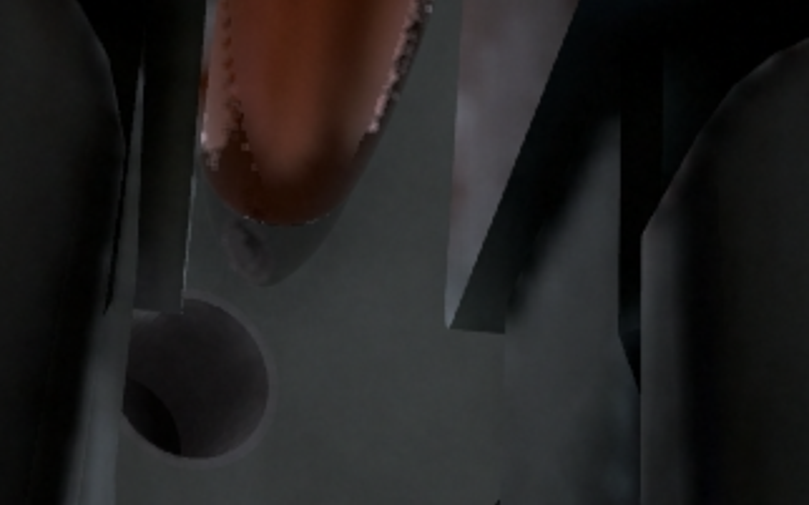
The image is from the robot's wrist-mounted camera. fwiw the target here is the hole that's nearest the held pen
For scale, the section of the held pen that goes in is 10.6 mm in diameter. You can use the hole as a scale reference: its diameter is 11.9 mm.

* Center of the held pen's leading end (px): [260, 264]
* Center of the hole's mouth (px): [191, 377]
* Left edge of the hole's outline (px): [110, 363]
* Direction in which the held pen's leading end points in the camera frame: [-0.15, 0.46, 0.88]
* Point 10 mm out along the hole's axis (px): [247, 330]
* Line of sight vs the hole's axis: 28.6 degrees
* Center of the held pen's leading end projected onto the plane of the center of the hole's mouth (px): [211, 307]
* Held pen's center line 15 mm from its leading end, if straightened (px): [358, 177]

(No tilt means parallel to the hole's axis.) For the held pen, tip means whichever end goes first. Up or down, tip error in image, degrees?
Down 3.1°

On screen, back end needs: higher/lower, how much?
Lower, 3.1°

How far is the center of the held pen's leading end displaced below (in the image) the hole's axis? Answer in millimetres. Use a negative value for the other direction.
-6

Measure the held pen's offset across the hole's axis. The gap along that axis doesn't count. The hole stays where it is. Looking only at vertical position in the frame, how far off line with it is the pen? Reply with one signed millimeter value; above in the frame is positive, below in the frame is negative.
+6 mm

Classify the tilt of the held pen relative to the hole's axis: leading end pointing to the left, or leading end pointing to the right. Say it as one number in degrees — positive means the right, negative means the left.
18.6
